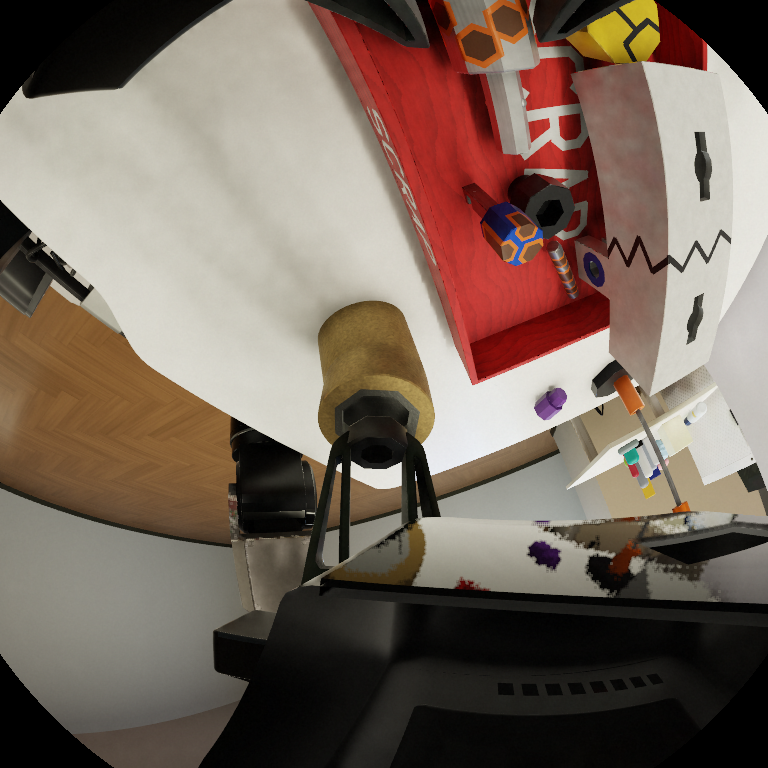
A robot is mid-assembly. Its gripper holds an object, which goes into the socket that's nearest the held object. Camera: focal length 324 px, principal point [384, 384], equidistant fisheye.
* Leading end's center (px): [376, 433]
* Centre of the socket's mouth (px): [376, 423]

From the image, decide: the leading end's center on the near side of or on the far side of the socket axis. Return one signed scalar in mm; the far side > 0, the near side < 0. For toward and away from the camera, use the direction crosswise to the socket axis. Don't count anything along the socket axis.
+2

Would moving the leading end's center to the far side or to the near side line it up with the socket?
Near side

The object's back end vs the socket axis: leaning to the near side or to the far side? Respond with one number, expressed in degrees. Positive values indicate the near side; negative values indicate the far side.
-7

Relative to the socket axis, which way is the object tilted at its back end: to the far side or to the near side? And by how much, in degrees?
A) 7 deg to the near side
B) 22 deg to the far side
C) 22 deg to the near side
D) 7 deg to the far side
D
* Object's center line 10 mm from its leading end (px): [377, 452]
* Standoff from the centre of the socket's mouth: 4 mm
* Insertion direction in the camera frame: [-0.03, -0.59, 0.81]
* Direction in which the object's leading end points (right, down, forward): [-0.03, -0.68, 0.73]
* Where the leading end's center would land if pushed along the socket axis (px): [376, 426]

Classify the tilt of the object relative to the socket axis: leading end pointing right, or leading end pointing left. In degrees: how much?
0 deg
